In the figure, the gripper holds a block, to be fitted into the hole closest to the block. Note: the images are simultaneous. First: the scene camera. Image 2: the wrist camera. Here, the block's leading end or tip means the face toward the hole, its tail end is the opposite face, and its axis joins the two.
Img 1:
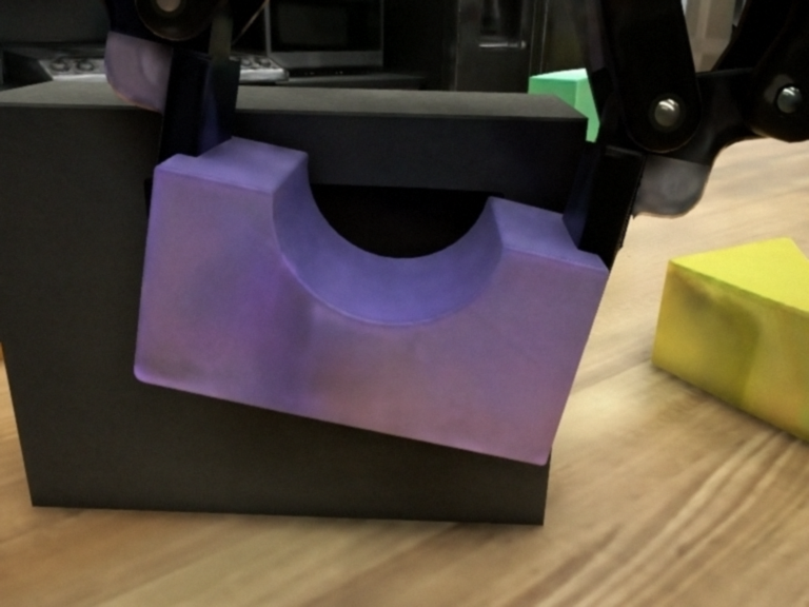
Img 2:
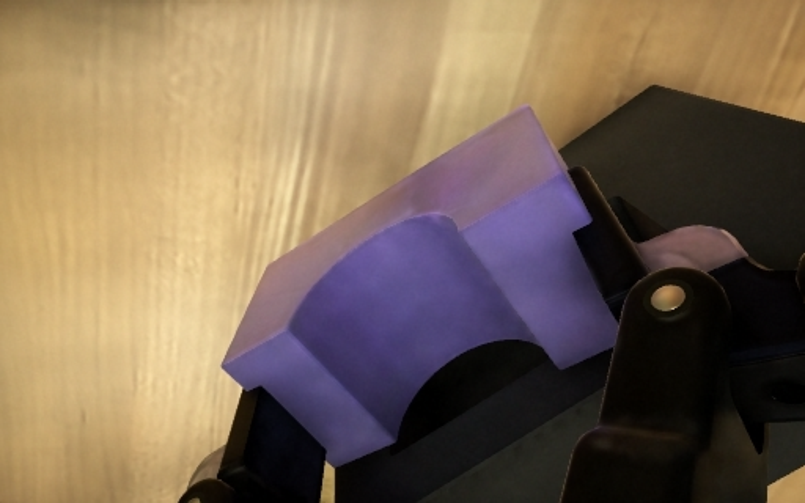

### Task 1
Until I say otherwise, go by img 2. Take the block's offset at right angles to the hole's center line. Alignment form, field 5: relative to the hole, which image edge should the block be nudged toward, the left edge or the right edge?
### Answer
Right edge

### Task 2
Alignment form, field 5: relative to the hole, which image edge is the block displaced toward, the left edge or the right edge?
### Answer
Left edge

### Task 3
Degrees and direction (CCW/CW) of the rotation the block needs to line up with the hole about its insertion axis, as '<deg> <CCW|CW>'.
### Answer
11 CCW

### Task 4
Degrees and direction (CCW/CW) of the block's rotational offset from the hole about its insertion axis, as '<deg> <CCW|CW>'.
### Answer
11 CW

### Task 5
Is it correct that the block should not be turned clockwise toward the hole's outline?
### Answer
Yes

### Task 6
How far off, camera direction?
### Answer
2.5 mm too close to the camera.
